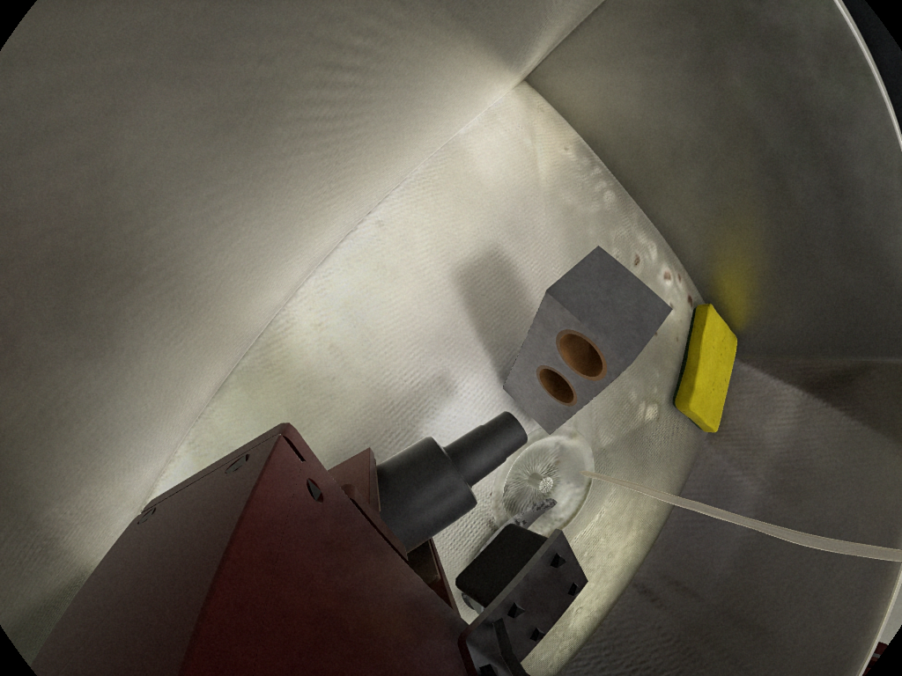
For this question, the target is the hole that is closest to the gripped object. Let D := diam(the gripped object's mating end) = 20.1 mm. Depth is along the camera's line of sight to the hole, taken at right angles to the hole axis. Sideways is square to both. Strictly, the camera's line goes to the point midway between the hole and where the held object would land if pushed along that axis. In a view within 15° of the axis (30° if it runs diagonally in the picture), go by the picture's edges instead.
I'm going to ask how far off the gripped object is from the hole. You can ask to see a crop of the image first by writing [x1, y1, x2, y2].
[310, 300, 610, 600]
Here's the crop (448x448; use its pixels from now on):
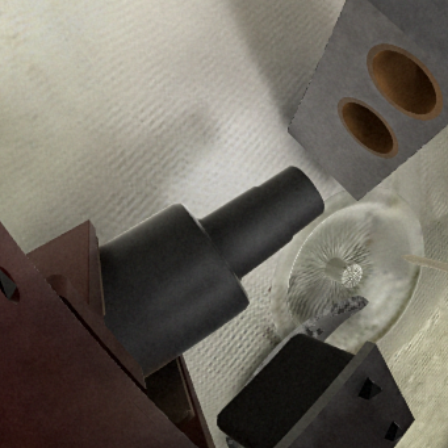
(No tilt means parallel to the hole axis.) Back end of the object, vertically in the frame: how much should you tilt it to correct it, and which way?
8°, down
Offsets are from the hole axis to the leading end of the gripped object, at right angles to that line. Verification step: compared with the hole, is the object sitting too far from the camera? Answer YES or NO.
NO
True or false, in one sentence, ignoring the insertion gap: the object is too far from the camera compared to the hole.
False, it is not too far from the camera.
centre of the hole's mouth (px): x=367, y=128
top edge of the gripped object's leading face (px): x=290, y=164
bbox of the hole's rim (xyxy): [342, 102, 393, 153]
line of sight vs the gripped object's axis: 76°
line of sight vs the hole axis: 63°
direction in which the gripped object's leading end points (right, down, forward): [0.83, -0.51, 0.23]
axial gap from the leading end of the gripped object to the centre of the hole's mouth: 31.7 mm
